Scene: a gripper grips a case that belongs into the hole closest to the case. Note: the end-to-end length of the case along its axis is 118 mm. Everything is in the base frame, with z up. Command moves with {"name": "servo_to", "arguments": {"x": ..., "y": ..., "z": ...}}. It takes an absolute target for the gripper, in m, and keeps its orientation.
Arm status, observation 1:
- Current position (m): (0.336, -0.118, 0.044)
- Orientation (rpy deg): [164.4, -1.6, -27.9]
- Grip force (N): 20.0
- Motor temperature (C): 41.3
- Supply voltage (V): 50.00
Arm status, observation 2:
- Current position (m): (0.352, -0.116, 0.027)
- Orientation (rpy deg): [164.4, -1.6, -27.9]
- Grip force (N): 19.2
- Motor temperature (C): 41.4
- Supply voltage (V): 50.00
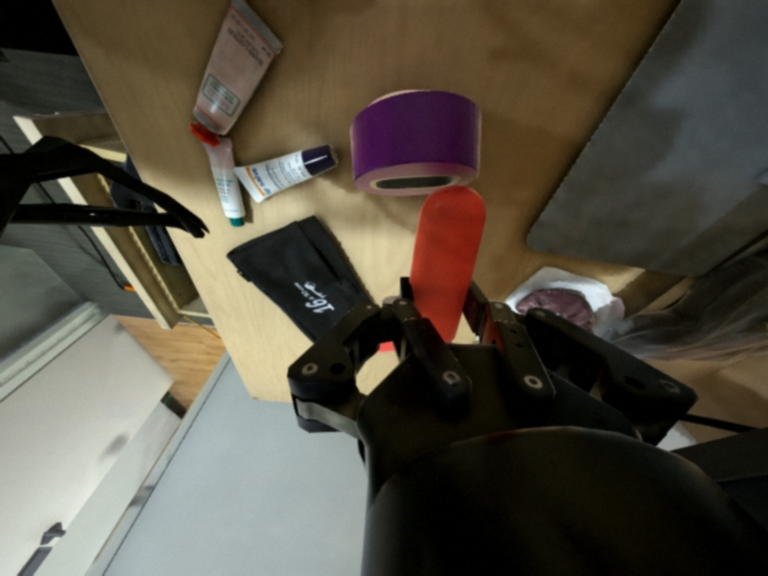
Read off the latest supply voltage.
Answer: 50.00 V
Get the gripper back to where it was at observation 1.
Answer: {"name": "servo_to", "arguments": {"x": 0.336, "y": -0.118, "z": 0.044}}
